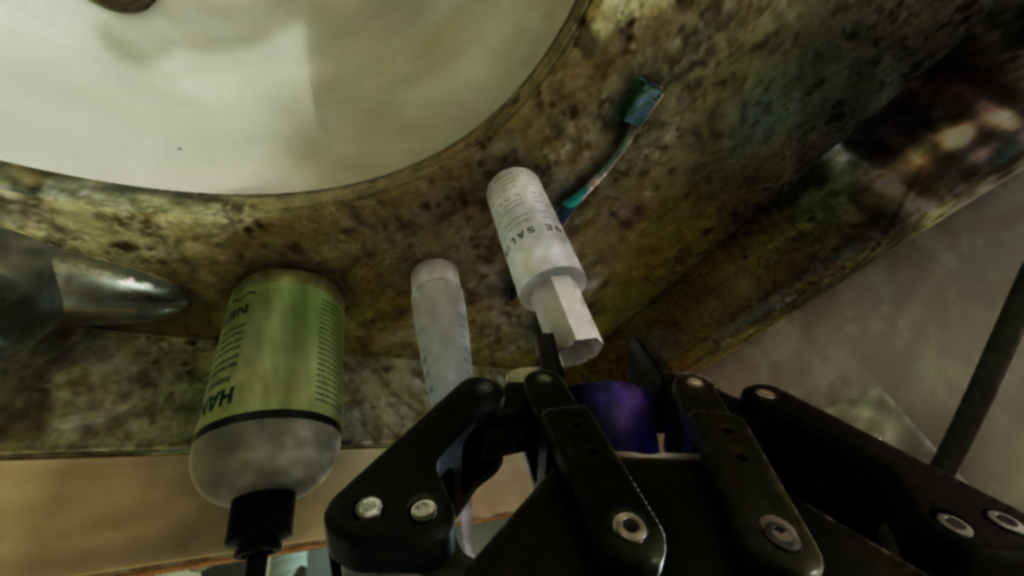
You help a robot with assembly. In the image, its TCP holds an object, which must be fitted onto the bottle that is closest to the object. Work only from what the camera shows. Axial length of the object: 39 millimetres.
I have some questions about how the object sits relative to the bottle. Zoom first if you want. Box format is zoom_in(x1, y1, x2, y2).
zoom_in(500, 260, 700, 460)
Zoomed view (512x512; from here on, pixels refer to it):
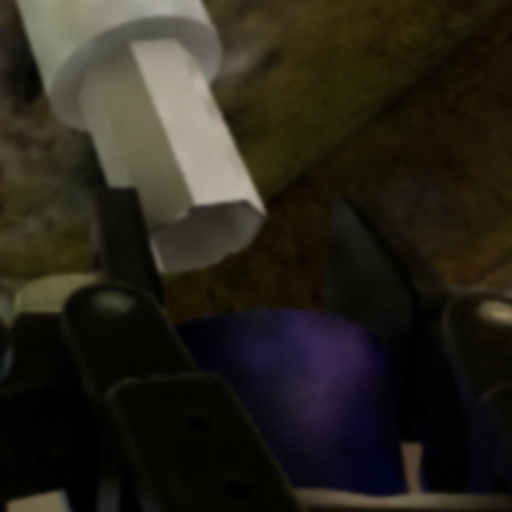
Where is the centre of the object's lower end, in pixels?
[258, 357]
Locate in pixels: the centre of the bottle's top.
[201, 238]
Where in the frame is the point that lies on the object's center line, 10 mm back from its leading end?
[265, 426]
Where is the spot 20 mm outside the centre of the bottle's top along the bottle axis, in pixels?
[244, 345]
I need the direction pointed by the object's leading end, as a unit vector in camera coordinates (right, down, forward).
[0.03, -0.80, 0.60]
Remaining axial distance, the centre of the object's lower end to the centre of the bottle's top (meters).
0.0267 m
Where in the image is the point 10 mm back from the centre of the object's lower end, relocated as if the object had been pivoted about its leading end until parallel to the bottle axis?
[285, 423]
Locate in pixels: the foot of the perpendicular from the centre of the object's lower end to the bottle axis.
[260, 385]
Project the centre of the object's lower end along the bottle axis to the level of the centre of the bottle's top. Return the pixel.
[195, 204]
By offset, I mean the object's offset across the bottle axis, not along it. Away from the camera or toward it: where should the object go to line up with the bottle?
Away from it
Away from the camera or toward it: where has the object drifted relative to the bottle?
Toward it
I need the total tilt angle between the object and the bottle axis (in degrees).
15.9 degrees
